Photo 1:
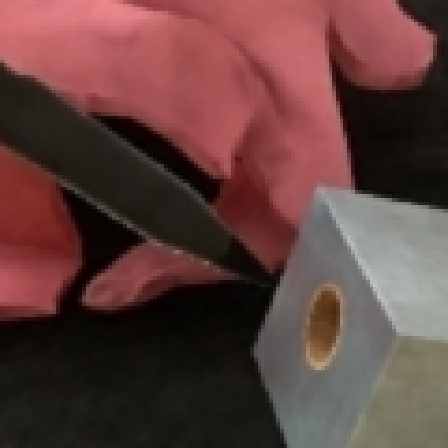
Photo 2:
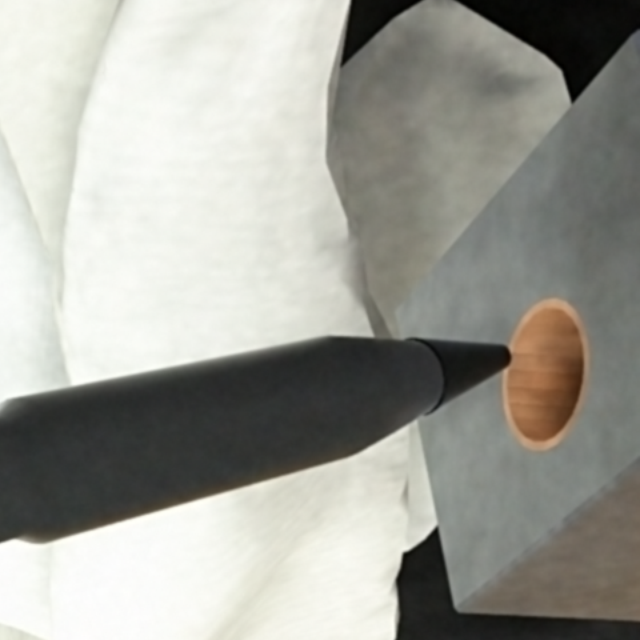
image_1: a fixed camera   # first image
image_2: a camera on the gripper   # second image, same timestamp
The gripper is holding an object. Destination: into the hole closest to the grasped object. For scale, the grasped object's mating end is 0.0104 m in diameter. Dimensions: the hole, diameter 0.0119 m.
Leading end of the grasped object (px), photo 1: (270,281)
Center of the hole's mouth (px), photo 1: (323,325)
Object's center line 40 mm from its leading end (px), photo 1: (61,139)
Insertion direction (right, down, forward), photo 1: [0.95, 0.18, 0.26]
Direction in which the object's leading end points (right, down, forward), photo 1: [0.80, 0.53, 0.28]
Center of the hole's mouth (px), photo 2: (544,374)
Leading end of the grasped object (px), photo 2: (501,356)
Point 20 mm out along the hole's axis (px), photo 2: (333,359)
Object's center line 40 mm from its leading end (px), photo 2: (123,448)
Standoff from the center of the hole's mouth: 8 mm
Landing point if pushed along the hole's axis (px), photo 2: (590,362)
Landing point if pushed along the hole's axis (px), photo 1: (318,290)

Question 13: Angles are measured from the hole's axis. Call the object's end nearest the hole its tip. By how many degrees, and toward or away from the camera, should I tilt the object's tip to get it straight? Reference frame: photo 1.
4 degrees, toward the camera.

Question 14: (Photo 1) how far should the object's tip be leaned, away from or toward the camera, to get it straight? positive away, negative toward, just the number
-4°

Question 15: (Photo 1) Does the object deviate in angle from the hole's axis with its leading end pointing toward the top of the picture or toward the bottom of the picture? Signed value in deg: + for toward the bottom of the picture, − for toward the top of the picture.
22

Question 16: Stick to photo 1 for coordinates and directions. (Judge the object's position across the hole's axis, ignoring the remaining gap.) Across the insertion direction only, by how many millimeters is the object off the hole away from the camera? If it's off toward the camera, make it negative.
+4 mm

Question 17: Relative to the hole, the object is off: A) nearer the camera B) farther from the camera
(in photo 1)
B

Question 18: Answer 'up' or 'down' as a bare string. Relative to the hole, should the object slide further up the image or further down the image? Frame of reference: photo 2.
down

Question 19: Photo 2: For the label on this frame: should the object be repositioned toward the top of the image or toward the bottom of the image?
Bottom

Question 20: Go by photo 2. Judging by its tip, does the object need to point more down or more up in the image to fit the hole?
down

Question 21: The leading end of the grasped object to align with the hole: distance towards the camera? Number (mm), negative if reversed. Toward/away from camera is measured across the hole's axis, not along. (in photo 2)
-7

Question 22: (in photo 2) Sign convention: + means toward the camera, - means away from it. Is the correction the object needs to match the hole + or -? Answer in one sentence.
The correction is -.
